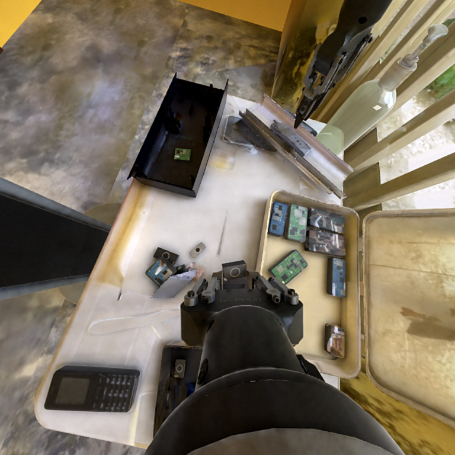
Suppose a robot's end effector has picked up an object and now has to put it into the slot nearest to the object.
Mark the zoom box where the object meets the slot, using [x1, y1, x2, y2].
[180, 240, 280, 340]
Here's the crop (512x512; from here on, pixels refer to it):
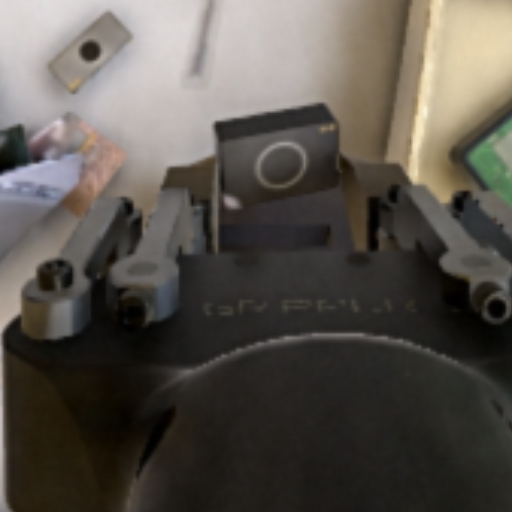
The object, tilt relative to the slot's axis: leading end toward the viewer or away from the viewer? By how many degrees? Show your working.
If it were straight, the object would be seen about 60° from end-on
It's seen about 53° from end-on
Its tail end leans 60 - 53 = 7° toward the viewer, so its leading end points away from the viewer
Final answer: 7 deg away
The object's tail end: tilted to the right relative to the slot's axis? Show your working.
Leading end at [277, 188]
20 mm back along its center line: [275, 132]
If it were straight, that would be at [281, 127]
The difference has a component of 5.7 px to the left
At about 3.35 px/mm, that's 5.7 / 3.35 = 1.7 mm
Its tail end leans asin(1.7 / 20) = 5° that way, so its leading end points to the right
Final answer: no
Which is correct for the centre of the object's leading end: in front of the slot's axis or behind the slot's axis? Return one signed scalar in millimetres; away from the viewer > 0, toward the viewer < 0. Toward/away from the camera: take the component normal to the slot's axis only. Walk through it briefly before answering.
Leading end at [277, 188], slot at [274, 235]
Gap along the axis ≈ 16.0 mm
Pushed straight in, it lands at [274, 235]
Its miss has a component of 0.4 px toward the viewer
Scale that way ≈ 1.87 px/mm
Offset = 0.4 / 1.87 = 0.2 mm
Final answer: -0.2
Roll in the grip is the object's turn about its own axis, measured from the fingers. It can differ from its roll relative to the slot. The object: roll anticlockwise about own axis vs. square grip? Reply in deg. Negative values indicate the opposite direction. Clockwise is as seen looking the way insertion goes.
14
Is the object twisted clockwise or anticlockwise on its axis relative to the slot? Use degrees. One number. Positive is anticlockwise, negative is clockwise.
10
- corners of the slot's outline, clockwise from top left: [214, 224], [329, 224], [336, 246], [215, 246]
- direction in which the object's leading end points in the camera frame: [0.05, 0.95, 0.32]
